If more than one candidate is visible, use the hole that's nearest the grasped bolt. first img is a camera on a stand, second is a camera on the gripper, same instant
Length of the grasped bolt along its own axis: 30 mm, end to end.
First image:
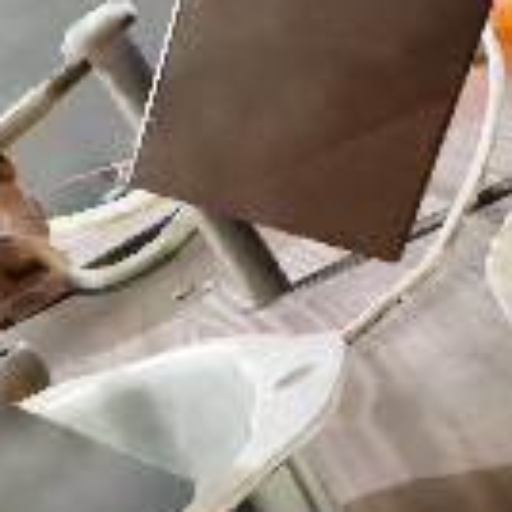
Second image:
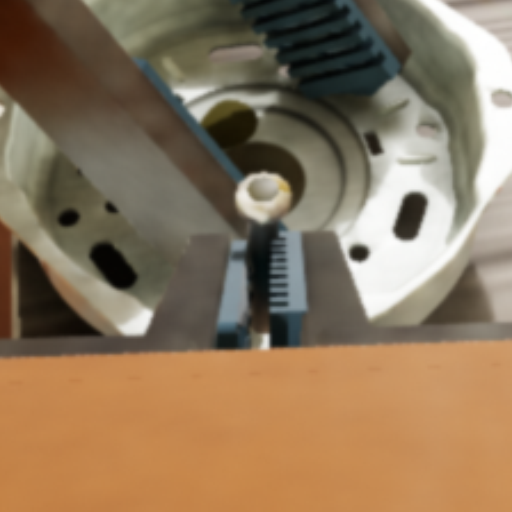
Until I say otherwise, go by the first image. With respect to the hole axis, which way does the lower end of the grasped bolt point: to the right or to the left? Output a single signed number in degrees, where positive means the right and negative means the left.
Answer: 3
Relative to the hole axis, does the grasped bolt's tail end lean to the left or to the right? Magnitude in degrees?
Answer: Left, 3°
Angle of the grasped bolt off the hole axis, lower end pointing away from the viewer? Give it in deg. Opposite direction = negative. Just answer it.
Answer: -1
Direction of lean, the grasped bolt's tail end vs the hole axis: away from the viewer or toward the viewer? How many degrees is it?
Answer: Away, 1°
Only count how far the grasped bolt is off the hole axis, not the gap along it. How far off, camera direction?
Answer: 2.4 mm too far from the camera.
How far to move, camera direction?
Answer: 2.4 mm toward the camera.
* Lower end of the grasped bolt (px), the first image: (274, 298)
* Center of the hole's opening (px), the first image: (296, 376)
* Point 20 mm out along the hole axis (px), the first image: (185, 187)
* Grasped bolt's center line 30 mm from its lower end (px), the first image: (90, 17)
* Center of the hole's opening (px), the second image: (247, 340)
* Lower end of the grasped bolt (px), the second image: (264, 324)
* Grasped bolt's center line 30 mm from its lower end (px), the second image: (263, 190)
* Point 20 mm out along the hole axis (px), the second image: (244, 265)
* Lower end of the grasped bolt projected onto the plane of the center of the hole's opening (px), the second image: (264, 348)
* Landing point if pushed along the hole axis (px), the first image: (310, 361)
